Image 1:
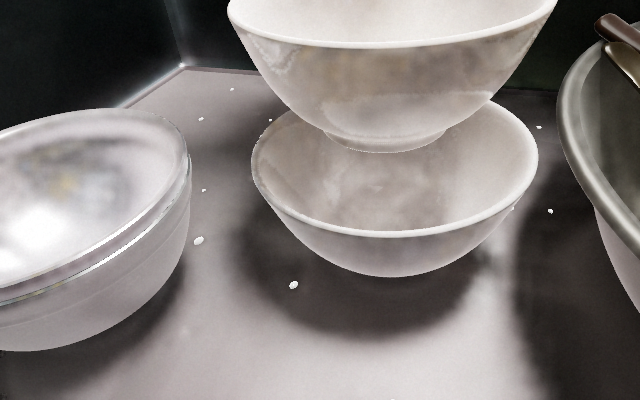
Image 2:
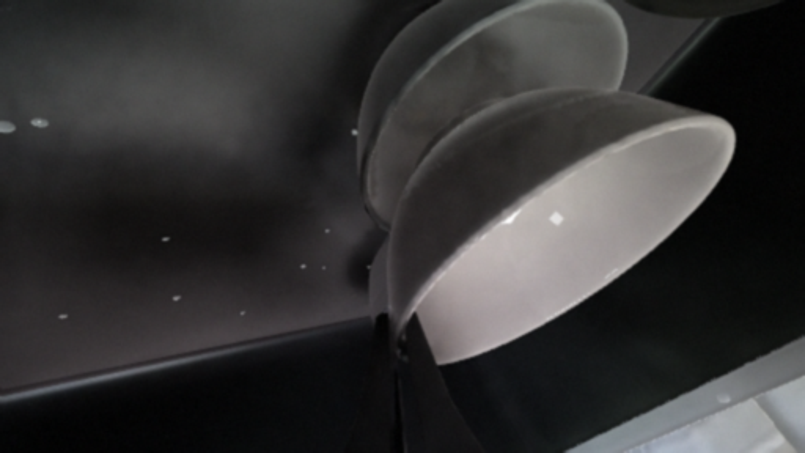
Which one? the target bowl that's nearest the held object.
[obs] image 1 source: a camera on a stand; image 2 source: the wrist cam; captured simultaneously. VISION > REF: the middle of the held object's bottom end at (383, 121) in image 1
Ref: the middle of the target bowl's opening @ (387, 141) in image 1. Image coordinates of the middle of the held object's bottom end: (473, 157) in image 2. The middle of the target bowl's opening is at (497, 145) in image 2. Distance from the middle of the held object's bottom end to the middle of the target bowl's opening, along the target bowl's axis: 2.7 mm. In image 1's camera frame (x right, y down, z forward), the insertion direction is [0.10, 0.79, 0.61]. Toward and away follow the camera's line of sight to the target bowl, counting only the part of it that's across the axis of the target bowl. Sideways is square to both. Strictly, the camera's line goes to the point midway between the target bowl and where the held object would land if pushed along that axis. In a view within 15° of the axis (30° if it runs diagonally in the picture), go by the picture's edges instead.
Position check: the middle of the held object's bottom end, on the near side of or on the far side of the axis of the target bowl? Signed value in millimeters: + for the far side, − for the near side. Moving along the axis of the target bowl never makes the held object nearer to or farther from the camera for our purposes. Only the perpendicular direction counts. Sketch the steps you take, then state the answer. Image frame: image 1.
Image 1: leading end at (383, 121), target bowl at (387, 141)
Image 2: leading end at (473, 157), target bowl at (497, 145)
Let g be the gap along the axis, d the offset away from image 1's camera, and s the offset to the right in image 1
s ≈ -1.6 mm
In image 1 it looks 8.7 mm out along the axis: 0.86 g + 0.52 d = 8.7
In image 2 it looks -2.0 mm out along the axis: 0.85 g - 0.38 d - 0.35 s = -2.0
Solving: g = 2.6 mm, d = 12.5 mm
Answer: 12.5

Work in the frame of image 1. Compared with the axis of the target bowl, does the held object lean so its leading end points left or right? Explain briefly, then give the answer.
Leading end at (383, 121)
30 mm back along its center line: (384, 52)
If it were straight, that would be at (382, 53)
The difference has a component of 2.1 px right
At about 2.59 px/mm, that's 2.1 / 2.59 = 0.8 mm
Its rear end leans asin(0.8 / 30) = 2° that way, so its leading end points left
Answer: Left

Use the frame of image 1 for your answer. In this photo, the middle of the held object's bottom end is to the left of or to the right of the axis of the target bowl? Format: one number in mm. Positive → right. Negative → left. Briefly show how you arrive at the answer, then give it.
Leading end at (383, 121), target bowl at (387, 141)
Gap along the axis ≈ 2.7 mm
Pushed straight in, it lands at (383, 126)
Its miss has a component of 3.7 px left
Scale that way ≈ 2.39 px/mm
Offset = 3.7 / 2.39 = 1.5 mm
Answer: -1.5

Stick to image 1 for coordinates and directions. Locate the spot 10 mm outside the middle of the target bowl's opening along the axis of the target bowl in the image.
(387, 120)

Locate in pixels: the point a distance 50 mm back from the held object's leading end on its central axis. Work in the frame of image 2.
(554, 262)

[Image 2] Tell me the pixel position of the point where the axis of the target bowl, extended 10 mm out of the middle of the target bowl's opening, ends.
(511, 162)

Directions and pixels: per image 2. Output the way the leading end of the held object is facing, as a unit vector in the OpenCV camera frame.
[-0.43, -0.74, 0.52]

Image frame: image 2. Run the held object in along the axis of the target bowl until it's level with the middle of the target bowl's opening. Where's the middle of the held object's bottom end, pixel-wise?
(469, 153)
